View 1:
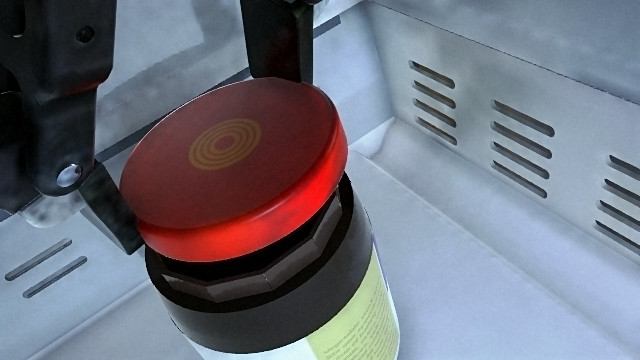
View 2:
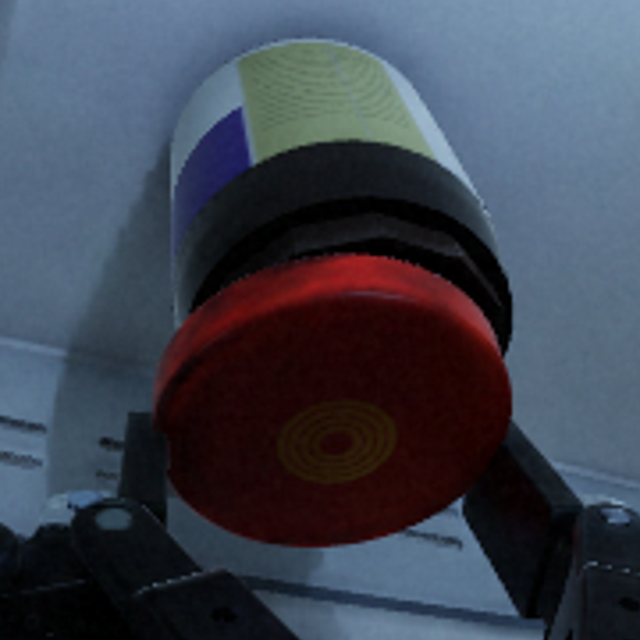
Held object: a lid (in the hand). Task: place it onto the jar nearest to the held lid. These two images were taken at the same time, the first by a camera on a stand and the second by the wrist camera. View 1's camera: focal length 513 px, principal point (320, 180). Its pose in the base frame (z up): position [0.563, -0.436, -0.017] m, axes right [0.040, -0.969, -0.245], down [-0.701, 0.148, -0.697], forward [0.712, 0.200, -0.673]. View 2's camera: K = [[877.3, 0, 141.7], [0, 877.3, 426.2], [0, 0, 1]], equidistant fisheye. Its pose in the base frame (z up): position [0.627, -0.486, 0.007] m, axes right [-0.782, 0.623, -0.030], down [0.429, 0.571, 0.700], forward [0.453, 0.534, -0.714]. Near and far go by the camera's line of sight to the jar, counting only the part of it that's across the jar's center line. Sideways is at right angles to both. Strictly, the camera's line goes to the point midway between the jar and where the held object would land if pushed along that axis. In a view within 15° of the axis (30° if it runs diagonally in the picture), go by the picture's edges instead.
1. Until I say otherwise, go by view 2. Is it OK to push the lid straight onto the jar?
No. Shift the lid 6 mm right and 1 mm toward the camera. Then guide it straight on.
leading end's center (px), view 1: (239, 171)
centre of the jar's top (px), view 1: (238, 198)
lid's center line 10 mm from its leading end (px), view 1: (226, 145)
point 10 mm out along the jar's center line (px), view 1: (225, 174)
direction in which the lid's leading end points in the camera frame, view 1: [0.27, 0.70, 0.66]
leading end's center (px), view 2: (329, 398)
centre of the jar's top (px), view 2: (358, 370)
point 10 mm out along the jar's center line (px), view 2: (367, 407)
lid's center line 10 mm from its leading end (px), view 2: (336, 439)
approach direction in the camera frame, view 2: [0.03, -0.70, 0.71]
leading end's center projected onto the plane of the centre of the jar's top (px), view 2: (326, 382)
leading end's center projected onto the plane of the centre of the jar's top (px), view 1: (245, 182)
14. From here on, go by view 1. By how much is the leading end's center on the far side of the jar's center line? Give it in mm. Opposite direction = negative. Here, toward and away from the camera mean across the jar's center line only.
+5
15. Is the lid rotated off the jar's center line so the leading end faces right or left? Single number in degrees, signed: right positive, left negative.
+1.1
